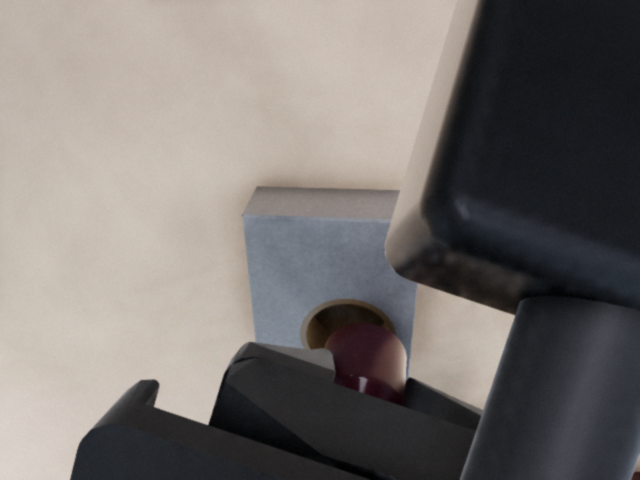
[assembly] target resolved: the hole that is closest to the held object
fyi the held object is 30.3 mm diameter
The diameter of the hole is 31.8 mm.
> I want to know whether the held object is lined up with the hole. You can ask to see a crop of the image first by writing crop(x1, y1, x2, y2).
crop(250, 220, 480, 450)
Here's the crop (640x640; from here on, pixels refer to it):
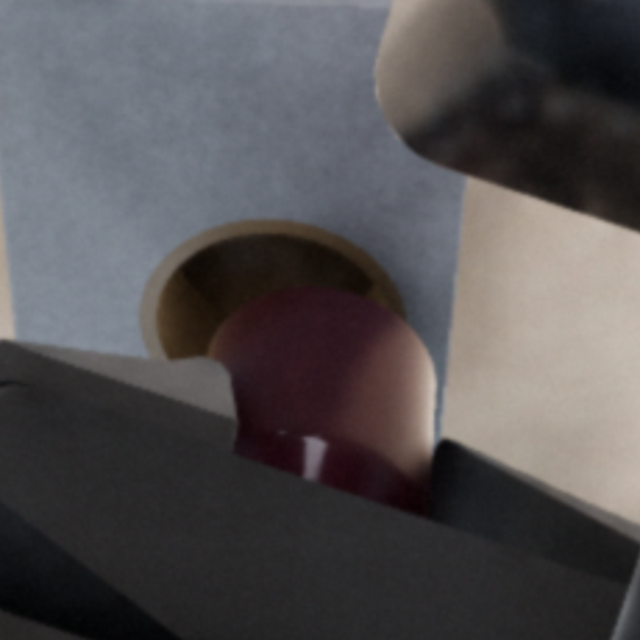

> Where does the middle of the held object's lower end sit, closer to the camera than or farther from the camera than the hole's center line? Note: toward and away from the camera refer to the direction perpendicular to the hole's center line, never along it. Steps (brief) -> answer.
Leading end at [319, 376], hole at [272, 327]
Gap along the axis ≈ 6.1 mm
Pushed straight in, it lands at [320, 346]
Its miss has a component of 15.3 px farther from the camera
Scale that way ≈ 5.62 px/mm
Offset = 15.3 / 5.62 = 2.7 mm
Answer: Farther

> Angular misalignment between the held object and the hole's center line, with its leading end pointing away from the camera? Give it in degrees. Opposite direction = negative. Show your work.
If it were straight, the held object would be seen about 43° from end-on
It's seen about 41° from end-on
Its rear end leans 43 - 41 = 2° closer to the camera, so its leading end points farther from the camera
Answer: 2
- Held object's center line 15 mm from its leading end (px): [309, 457]
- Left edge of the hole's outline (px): [155, 319]
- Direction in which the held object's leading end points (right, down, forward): [0.16, -0.47, 0.87]
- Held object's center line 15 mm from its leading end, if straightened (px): [317, 461]
